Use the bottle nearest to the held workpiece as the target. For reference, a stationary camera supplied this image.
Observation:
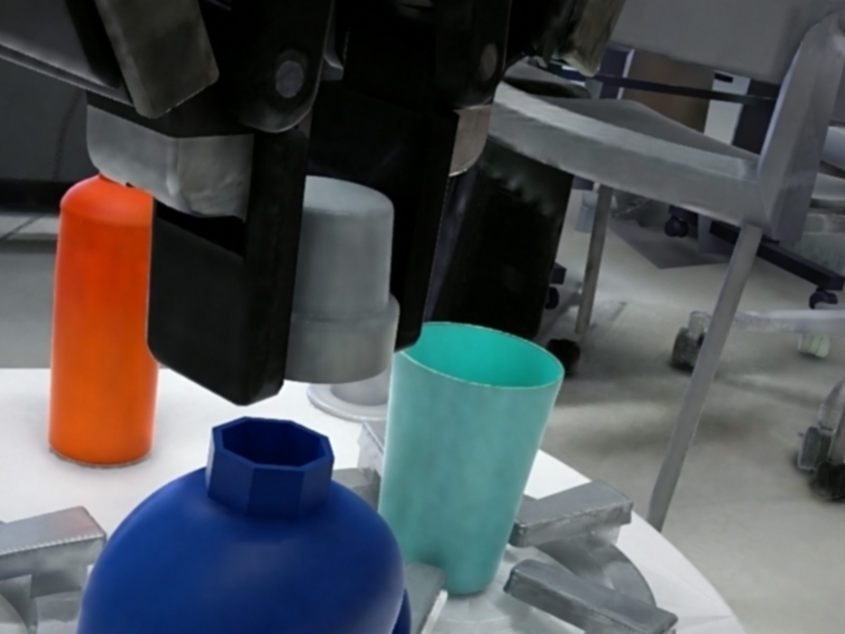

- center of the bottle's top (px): [273, 442]
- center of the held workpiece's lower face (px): [305, 351]
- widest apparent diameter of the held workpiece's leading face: 175 px
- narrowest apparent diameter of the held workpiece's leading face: 62 px
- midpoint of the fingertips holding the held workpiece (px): [287, 351]
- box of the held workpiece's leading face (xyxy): [218, 320, 391, 385]
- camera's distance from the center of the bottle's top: 19.4 cm
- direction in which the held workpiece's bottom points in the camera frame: [-0.17, 0.93, 0.34]
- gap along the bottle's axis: 19 mm
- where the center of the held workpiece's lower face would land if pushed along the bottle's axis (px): [286, 469]
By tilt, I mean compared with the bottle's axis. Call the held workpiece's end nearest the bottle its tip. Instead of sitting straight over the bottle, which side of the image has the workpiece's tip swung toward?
Right
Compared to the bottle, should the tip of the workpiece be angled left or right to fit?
Left.
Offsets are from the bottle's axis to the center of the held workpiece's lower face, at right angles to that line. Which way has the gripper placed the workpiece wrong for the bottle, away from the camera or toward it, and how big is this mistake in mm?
Toward the camera, 9 mm.
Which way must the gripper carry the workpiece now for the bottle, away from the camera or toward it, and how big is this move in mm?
Away from the camera, 9 mm.
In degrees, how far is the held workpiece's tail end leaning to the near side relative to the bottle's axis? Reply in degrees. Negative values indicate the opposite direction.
0
